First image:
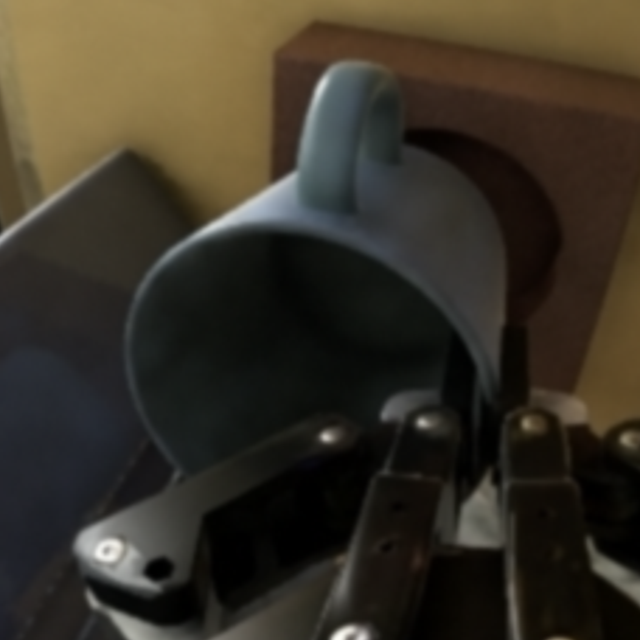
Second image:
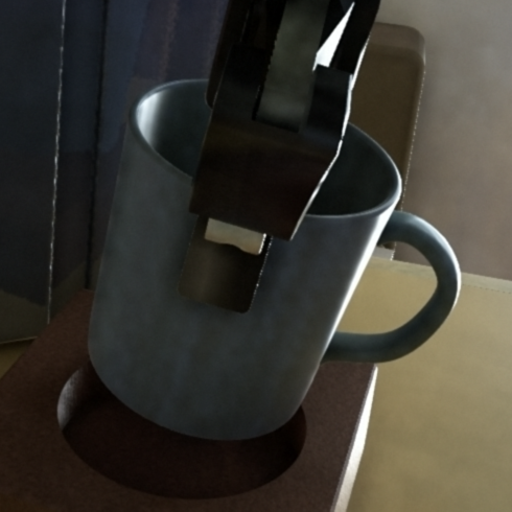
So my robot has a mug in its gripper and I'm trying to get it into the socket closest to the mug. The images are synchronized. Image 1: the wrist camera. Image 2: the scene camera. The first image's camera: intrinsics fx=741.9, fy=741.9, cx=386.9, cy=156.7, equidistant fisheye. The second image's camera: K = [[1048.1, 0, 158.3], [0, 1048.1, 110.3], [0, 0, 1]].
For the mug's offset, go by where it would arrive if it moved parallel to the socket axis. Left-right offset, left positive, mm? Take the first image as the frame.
14 mm
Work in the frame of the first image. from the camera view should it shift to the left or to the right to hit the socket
to the right
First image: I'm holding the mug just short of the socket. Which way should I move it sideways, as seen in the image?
Right.
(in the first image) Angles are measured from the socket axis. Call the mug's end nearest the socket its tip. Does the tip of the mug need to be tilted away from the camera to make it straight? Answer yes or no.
no
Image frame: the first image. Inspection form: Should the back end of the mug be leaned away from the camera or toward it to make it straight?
The back end should be leaned 10° away from the camera.
